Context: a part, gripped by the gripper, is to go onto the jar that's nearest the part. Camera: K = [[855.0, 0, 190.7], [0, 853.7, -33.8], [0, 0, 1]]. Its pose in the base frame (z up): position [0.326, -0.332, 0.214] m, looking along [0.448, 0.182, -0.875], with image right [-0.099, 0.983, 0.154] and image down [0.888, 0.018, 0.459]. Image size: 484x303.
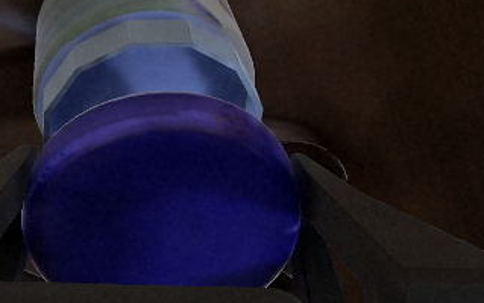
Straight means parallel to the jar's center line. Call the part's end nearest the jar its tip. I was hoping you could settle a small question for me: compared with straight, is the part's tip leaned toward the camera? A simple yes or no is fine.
No

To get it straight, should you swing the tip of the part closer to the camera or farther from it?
closer

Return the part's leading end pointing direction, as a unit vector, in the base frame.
[0.01, 0.12, -0.99]

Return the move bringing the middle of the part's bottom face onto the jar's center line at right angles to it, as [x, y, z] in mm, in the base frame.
[-3.5, -0.7, 0.0]

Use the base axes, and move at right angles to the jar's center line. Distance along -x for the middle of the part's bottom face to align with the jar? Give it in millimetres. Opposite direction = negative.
3

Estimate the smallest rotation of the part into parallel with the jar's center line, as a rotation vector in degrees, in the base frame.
[-7, 1, 0]

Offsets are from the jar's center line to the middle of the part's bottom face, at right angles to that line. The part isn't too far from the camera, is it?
Yes, it is.

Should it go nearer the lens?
Yes

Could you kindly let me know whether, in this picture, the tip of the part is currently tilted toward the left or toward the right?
The tip is tilted toward the right.

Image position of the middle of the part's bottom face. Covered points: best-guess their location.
[163, 192]

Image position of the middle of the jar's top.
[153, 134]

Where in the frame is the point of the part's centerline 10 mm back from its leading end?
[164, 223]

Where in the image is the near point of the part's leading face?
[145, 85]

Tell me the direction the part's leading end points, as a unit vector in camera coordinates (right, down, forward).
[-0.04, -0.44, 0.89]

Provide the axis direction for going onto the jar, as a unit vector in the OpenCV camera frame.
[-0.15, -0.46, 0.88]

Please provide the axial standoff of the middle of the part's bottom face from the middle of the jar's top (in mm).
16 mm

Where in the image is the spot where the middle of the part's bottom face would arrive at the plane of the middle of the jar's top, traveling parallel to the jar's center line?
[155, 145]

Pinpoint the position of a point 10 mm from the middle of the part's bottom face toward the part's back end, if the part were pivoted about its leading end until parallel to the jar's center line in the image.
[169, 224]

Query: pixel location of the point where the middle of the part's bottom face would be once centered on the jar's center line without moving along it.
[162, 180]
